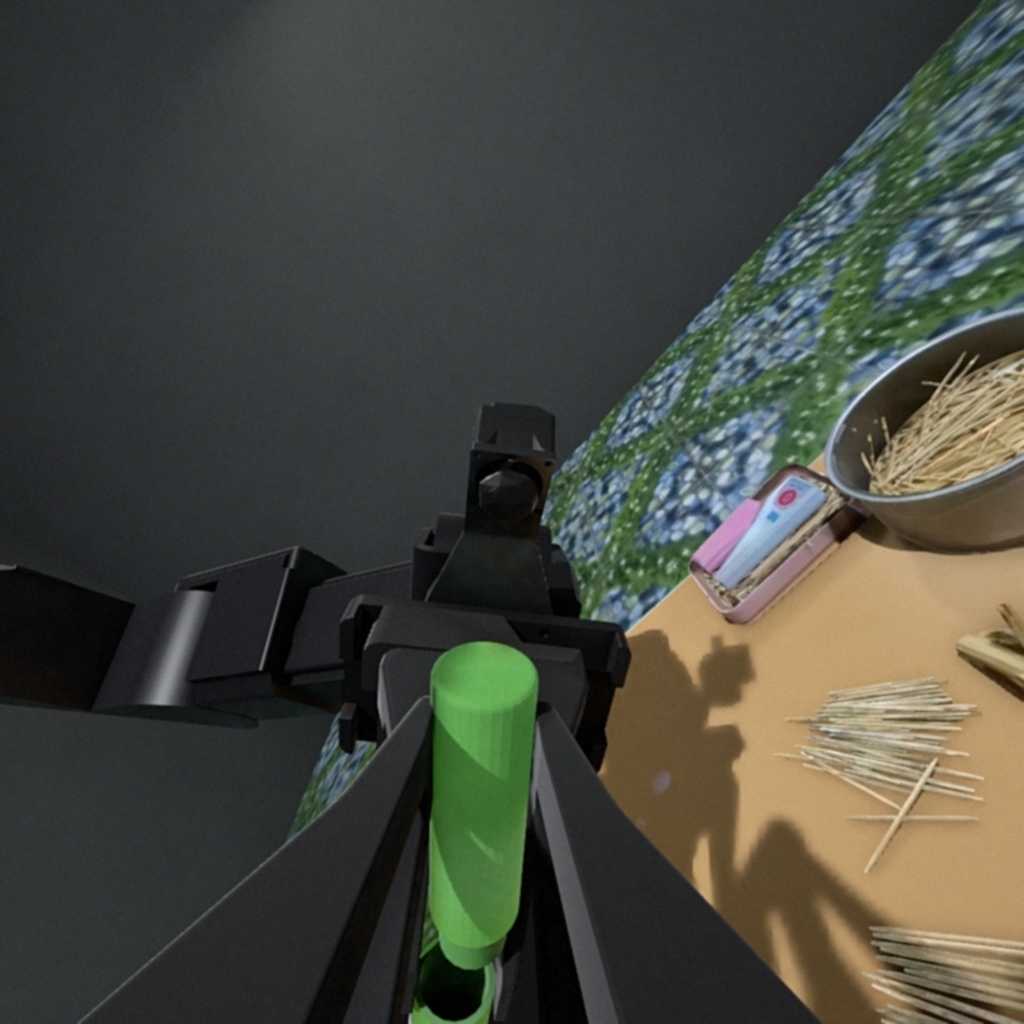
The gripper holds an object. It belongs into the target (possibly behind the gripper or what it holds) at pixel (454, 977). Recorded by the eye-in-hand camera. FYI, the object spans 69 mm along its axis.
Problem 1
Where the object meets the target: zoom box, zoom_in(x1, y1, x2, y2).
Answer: zoom_in(240, 694, 570, 1024)
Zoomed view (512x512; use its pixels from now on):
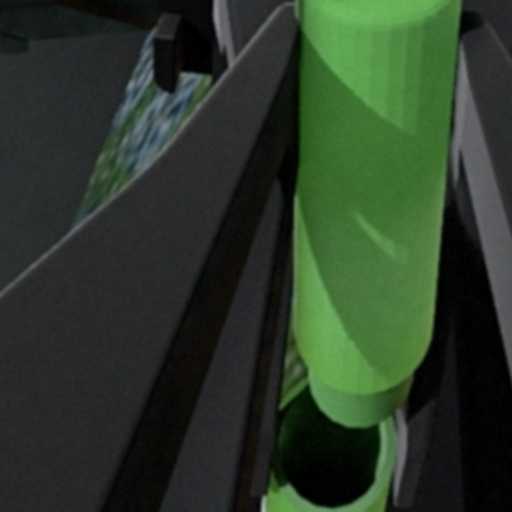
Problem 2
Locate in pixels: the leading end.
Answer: (361, 368)
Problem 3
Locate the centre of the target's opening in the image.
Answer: (333, 440)
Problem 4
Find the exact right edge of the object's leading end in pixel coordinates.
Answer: (413, 376)
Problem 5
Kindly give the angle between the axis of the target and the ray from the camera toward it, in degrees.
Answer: 26
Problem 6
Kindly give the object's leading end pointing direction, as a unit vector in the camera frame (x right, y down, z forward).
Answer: [-0.06, 0.94, 0.34]
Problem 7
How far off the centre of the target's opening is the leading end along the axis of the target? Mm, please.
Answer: 17.5 mm
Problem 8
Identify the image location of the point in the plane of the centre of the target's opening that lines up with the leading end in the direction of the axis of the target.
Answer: (348, 439)
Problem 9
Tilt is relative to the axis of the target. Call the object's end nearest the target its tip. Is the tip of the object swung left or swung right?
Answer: It's swung right.
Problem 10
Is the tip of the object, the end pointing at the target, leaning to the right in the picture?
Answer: Yes
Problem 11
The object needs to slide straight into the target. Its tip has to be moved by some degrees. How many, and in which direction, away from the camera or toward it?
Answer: 3 degrees, away from the camera.
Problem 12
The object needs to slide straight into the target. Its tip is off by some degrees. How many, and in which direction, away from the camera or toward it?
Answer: 3 degrees, toward the camera.
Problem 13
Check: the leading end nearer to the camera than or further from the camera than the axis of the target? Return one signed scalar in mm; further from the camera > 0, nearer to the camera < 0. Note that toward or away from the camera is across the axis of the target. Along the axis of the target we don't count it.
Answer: +0.4
